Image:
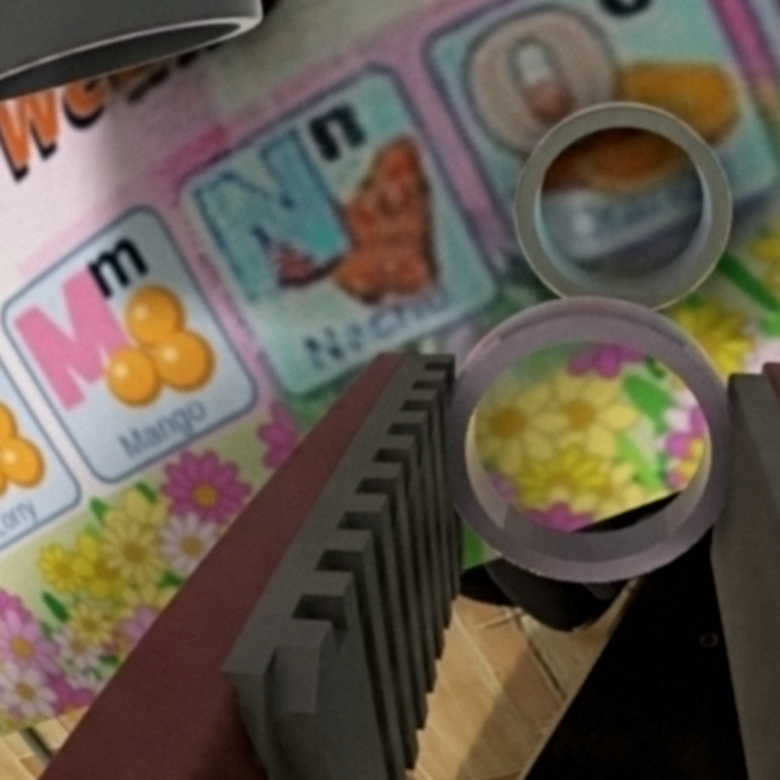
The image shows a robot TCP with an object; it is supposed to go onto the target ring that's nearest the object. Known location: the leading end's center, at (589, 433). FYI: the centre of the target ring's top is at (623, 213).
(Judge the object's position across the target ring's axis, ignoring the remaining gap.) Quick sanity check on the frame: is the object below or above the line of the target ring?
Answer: Below

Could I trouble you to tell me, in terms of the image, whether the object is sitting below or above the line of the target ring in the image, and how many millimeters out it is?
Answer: Below, 12.9 mm

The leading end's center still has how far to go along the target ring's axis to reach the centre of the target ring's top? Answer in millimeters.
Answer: Hard to tell when looking along the axis: roughly 28 to 39 mm. A side view would settle it.

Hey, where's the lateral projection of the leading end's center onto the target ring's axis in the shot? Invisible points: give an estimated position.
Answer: (630, 284)
